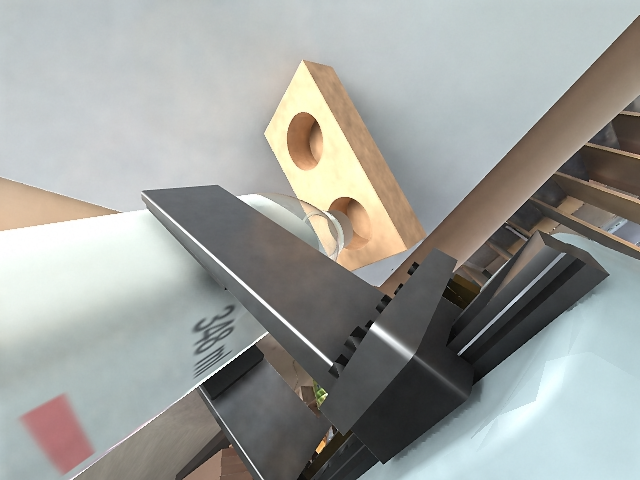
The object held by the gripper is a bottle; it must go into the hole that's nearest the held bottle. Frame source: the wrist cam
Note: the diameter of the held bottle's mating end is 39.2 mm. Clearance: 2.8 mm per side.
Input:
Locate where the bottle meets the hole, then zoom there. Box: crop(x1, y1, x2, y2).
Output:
crop(110, 110, 370, 370)
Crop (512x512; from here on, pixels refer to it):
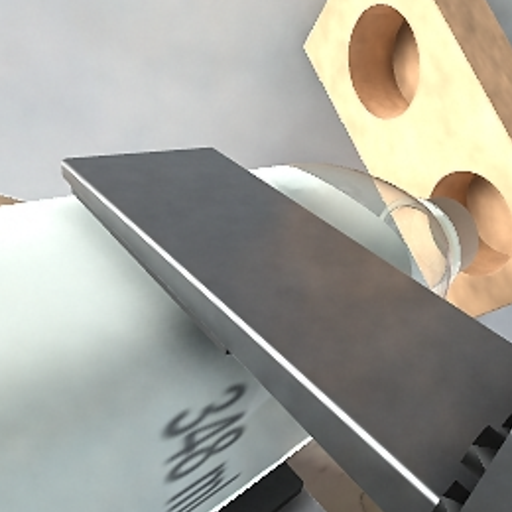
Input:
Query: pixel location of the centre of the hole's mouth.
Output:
[467, 225]
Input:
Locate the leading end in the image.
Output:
[443, 235]
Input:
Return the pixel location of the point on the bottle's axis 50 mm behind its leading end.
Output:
[363, 269]
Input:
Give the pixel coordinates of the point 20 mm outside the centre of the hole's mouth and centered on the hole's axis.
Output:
[435, 239]
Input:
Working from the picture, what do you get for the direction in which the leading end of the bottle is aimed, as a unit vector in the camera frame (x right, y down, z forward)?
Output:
[0.59, -0.26, 0.77]
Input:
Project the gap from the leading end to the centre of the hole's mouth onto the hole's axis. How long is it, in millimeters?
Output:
6.0 mm
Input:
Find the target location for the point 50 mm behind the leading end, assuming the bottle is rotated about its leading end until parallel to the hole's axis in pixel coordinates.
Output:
[348, 277]
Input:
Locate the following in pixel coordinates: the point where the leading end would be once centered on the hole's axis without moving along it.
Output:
[458, 229]
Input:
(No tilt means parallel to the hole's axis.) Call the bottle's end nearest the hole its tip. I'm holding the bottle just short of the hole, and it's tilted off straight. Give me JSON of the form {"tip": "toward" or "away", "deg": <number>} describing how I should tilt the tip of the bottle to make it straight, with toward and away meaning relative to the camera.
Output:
{"tip": "toward", "deg": 10}
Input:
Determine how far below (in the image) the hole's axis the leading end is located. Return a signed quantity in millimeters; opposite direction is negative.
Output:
0.0
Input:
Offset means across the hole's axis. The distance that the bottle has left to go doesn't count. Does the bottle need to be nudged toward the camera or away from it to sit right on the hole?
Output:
Toward it
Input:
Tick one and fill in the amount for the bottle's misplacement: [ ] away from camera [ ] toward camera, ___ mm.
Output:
Away from camera, 9.2 mm
